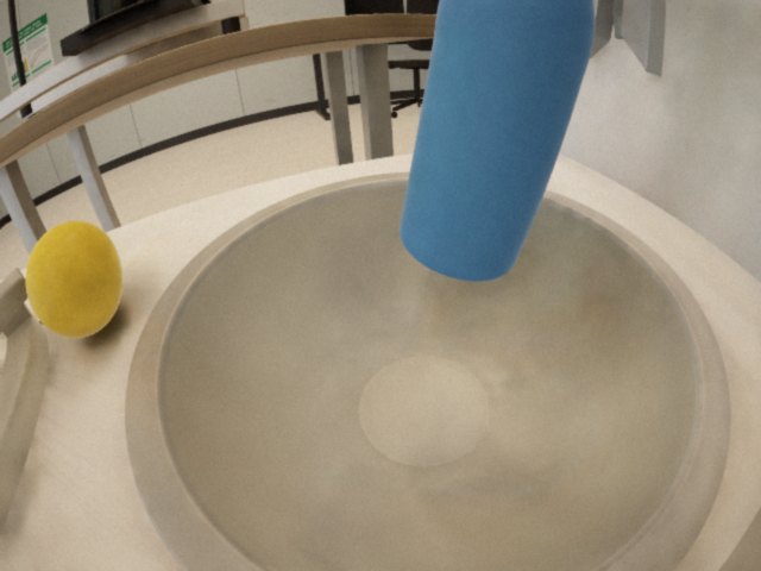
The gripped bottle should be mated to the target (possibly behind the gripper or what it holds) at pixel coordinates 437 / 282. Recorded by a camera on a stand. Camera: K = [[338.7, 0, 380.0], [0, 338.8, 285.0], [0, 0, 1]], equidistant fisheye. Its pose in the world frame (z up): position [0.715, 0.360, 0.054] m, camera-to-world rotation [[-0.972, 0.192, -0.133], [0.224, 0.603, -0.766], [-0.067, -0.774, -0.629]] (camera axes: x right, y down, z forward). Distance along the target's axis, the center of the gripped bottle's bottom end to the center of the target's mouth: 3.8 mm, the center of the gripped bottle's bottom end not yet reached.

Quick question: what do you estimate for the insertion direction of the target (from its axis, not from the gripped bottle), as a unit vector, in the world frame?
[0.00, 0.00, -1.00]

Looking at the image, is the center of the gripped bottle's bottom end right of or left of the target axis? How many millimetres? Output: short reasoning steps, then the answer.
Bottom at (458, 242), target at (437, 282)
Gap along the axis ≈ 3.8 mm
Pushed straight in, it lands at (457, 254)
Its miss has a component of 17.8 px right
Scale that way ≈ 3.84 px/mm
Offset = 17.8 / 3.84 = 4.6 mm
=> 4.6 mm right

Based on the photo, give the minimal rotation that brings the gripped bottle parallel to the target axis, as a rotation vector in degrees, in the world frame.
[7, 9, 0]

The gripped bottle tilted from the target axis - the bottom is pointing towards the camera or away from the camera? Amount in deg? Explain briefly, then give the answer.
If it were straight, the gripped bottle would be seen about 58° from end-on
It's seen about 56° from end-on
Its top leans 58 - 56 = 2° towards the camera, so its bottom points away from the camera
=> 2° away

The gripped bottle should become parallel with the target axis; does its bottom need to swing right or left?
right

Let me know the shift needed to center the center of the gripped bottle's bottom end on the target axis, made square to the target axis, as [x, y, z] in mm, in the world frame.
[9.6, 9.9, 0.0]

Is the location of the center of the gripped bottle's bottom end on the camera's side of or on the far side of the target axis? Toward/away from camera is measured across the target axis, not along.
far side

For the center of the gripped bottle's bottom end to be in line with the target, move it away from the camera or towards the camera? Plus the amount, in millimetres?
13.0 mm towards

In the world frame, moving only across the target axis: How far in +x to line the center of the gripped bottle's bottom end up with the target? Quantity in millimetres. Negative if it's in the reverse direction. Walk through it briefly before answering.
Move right ≈ -4.6 mm, along [-0.91, 0.41, 0.00]
Move away from the camera ≈ -13.0 mm, along [-0.41, -0.91, 0.00]
x: -4.6 × -0.91 + -13.0 × -0.41 = 9.5 mm
=> 9.5

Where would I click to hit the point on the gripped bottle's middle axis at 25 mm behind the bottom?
(483, 156)

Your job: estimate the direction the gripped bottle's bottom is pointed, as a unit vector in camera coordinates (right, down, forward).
[-0.11, 0.71, 0.69]

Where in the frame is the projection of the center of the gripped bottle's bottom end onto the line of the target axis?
(438, 269)

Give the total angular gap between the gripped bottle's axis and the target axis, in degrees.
11
